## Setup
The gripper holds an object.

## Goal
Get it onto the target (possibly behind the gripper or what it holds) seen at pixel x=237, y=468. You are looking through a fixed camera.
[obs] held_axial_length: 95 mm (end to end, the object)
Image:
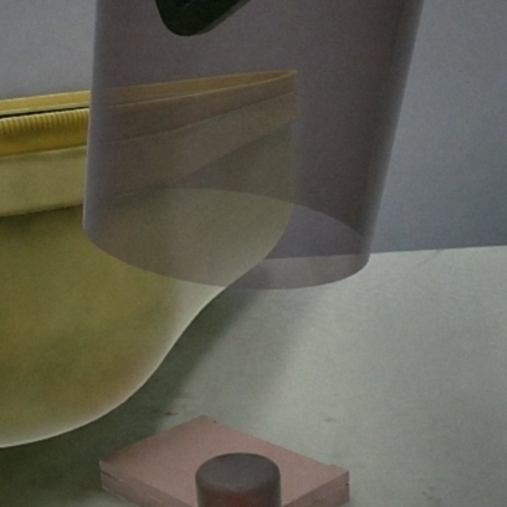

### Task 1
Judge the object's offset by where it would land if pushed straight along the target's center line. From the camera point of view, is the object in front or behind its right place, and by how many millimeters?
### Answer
Behind, 5 mm
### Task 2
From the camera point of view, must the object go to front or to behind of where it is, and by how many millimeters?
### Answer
To front, 5 mm
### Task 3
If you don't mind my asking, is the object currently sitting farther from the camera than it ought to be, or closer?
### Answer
farther
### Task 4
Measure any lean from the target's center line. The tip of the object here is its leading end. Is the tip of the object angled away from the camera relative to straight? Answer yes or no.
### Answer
yes
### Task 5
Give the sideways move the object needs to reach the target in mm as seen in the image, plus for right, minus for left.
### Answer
-1 mm
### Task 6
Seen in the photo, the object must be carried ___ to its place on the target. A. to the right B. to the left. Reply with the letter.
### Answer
B
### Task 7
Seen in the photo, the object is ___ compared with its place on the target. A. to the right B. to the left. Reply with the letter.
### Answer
A
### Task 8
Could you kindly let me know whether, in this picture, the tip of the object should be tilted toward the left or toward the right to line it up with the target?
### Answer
The tip should be tilted toward the right.
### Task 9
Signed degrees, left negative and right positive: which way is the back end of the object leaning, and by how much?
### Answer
+11°
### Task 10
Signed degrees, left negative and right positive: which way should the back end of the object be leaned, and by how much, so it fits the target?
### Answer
-11°
